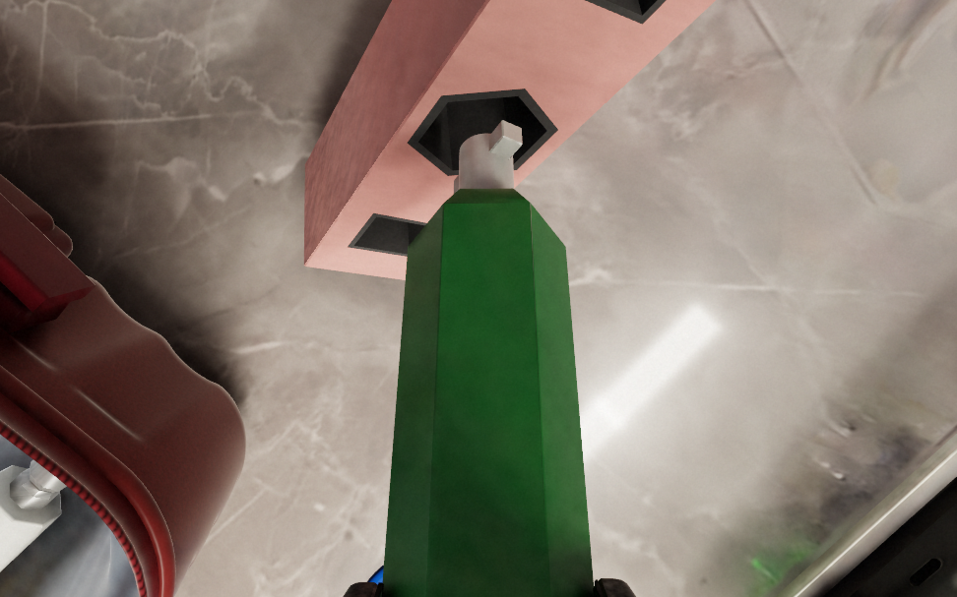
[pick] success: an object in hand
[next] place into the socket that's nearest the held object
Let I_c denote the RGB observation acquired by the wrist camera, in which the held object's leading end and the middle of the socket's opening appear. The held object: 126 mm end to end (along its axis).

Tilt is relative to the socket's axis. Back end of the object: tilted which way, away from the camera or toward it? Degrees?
Toward the camera, 9°

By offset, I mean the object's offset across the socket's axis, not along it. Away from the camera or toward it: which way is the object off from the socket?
toward

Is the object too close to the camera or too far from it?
Too close

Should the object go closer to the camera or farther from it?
Farther

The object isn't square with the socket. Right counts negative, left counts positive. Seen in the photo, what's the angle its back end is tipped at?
5°

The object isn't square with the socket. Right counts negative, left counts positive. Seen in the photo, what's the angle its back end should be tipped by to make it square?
-5°
